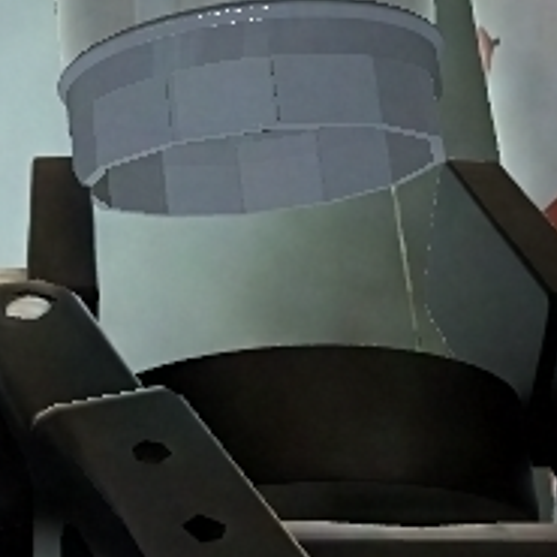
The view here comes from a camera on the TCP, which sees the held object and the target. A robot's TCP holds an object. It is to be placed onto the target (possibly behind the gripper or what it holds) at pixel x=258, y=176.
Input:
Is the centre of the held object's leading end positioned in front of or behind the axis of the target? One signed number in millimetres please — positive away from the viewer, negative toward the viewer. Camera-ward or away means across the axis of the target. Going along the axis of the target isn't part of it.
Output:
-0.1

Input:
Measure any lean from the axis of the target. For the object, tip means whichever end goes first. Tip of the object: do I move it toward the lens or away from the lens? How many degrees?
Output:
Toward the lens, 15°

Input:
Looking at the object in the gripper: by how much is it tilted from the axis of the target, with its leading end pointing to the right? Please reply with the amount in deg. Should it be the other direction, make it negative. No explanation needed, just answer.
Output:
1

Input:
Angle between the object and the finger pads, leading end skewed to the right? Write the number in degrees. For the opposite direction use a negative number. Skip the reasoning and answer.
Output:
0

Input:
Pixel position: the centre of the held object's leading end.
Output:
(291, 424)

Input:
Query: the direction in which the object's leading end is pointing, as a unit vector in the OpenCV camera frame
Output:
[0.01, -0.86, 0.51]

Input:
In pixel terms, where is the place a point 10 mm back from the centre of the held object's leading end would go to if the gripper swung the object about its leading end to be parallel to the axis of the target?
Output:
(302, 514)

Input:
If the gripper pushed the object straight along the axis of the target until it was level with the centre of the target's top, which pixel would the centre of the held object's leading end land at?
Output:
(260, 176)

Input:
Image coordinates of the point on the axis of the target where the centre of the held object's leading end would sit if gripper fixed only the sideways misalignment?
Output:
(289, 425)
